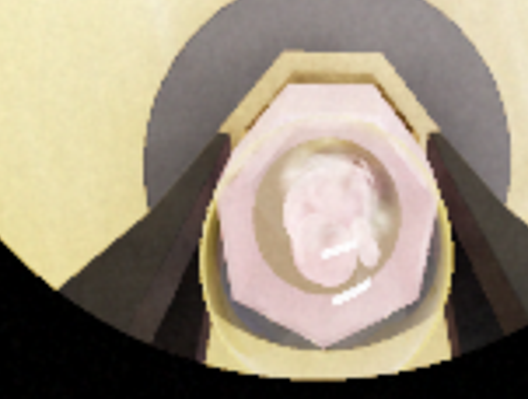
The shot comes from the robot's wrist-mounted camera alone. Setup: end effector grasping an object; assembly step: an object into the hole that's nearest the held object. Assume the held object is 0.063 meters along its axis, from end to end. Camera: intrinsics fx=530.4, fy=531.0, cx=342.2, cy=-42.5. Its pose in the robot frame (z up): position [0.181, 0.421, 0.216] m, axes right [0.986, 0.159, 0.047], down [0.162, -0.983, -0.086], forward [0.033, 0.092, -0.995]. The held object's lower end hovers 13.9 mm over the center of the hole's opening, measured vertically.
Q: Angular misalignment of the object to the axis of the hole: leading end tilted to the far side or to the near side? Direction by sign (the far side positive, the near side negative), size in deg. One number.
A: 4

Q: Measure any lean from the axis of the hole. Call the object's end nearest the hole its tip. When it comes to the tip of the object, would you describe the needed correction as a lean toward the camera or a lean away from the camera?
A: Toward

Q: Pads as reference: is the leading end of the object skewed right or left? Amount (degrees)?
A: 0 degrees

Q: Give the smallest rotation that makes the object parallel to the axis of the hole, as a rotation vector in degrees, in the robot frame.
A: [3, 2, 0]

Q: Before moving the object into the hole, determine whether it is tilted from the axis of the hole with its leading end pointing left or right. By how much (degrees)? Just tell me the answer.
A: right, 1 degree

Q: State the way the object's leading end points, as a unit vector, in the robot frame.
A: [0.03, -0.06, -1.00]

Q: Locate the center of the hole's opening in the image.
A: [330, 156]

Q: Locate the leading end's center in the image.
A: [328, 175]

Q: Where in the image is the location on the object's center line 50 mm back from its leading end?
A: [329, 254]

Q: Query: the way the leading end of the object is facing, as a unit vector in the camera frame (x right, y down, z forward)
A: [-0.03, 0.15, 0.99]

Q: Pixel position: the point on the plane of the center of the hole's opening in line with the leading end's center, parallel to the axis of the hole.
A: [327, 160]
